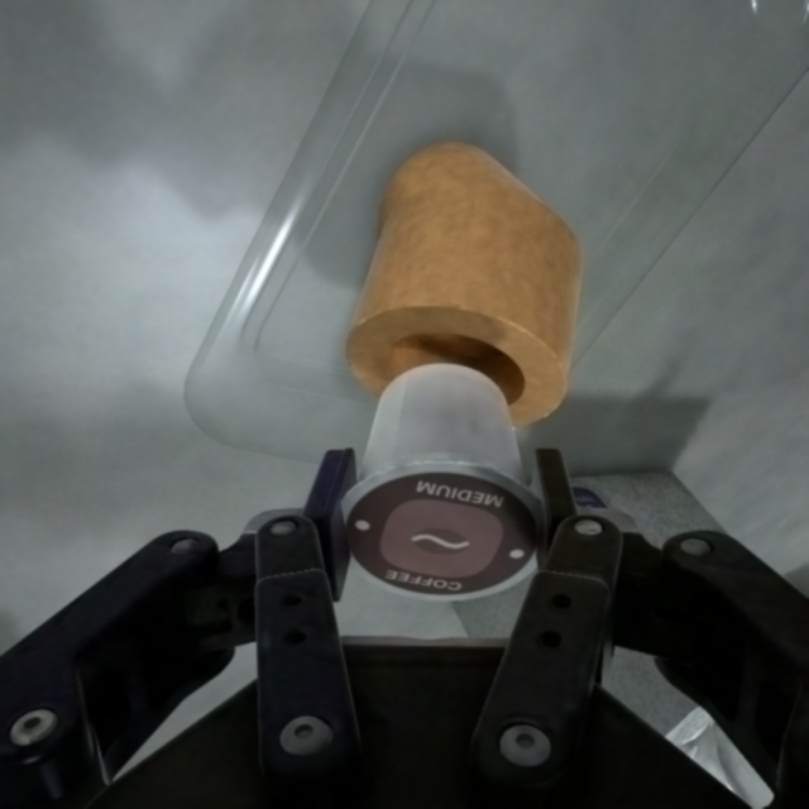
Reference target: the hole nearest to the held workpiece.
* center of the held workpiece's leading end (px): [442, 414]
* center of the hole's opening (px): [453, 375]
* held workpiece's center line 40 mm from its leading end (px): [440, 526]
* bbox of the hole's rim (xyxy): [383, 332, 525, 412]
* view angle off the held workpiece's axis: 42 degrees
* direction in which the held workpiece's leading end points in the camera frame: [0.05, -0.65, 0.75]
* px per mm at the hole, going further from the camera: 1.8
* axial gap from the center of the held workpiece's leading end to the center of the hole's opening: 13.1 mm
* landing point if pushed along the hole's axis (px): [451, 374]
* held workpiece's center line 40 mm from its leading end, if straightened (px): [411, 549]

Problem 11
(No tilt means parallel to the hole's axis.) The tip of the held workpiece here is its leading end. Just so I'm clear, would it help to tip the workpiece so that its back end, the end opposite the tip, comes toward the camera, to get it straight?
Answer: No

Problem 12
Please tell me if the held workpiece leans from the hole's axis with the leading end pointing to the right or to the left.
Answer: left

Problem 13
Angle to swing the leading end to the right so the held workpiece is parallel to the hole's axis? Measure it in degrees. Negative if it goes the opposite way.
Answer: +8
